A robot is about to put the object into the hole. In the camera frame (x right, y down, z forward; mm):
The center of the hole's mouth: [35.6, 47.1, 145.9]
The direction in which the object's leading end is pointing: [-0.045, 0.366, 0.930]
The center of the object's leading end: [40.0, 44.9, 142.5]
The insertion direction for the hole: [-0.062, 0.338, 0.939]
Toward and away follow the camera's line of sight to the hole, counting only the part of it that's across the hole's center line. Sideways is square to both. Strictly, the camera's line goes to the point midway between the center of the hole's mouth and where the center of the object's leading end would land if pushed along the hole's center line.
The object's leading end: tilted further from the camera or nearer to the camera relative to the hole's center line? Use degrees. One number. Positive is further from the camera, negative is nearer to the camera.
1
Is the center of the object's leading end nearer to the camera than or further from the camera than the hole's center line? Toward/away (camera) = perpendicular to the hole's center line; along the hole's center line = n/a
Further
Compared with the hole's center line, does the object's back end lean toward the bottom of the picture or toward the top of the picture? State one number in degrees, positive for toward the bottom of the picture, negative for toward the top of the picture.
-2
